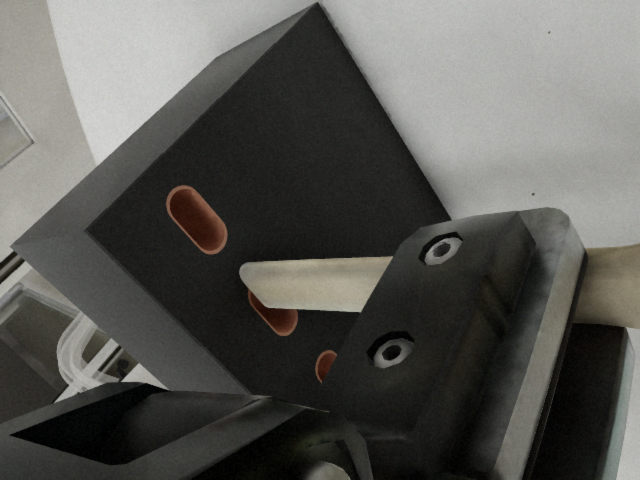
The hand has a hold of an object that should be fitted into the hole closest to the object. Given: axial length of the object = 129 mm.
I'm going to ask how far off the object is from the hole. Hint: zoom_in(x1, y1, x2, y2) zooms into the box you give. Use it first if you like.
zoom_in(160, 150, 430, 420)
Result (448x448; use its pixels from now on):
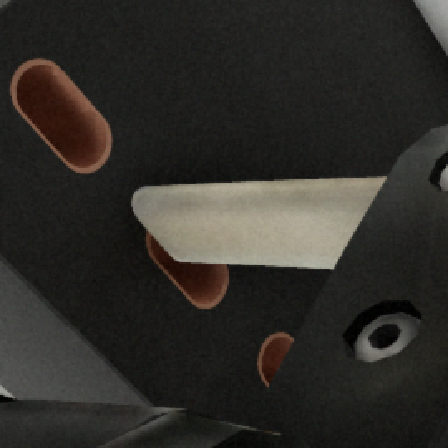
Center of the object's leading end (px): (160,224)
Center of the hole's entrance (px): (189,258)
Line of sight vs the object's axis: 36°
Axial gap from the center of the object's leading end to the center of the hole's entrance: 0 mm
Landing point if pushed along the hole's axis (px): (159,224)
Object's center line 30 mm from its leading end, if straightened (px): (316,222)
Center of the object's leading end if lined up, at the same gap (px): (189,258)

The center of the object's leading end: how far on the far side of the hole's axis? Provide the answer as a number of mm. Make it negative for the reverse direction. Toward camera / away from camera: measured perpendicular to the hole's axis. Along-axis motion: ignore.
-5
